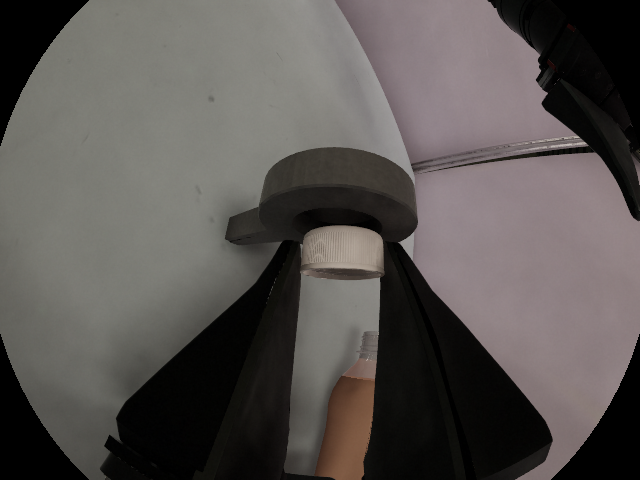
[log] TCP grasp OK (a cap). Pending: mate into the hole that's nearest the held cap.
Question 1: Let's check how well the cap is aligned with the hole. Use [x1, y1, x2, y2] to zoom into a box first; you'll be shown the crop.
[230, 160, 430, 360]
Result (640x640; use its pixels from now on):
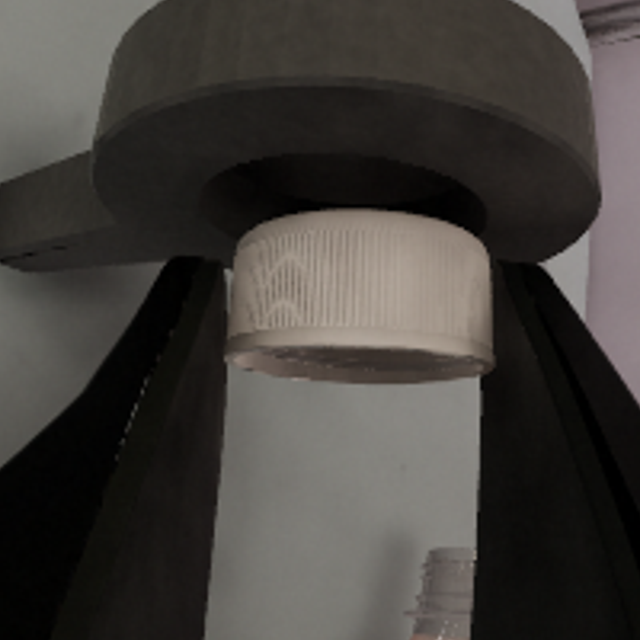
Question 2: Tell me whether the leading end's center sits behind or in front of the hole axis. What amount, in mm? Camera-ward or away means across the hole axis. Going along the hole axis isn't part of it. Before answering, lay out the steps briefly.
Leading end at (362, 248), hole at (342, 218)
Gap along the axis ≈ 1.9 mm
Pushed straight in, it lands at (363, 233)
Its miss has a component of 13.8 px away from the viewer
Scale that way ≈ 3.12 px/mm
Offset = 13.8 / 3.12 = 4.4 mm
=> Behind, 4.4 mm
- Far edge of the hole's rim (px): (341, 262)
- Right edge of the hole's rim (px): (485, 227)
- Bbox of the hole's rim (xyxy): [199, 153, 488, 263]
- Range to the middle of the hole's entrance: 8.2 cm
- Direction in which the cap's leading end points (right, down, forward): [0.06, -0.96, 0.28]
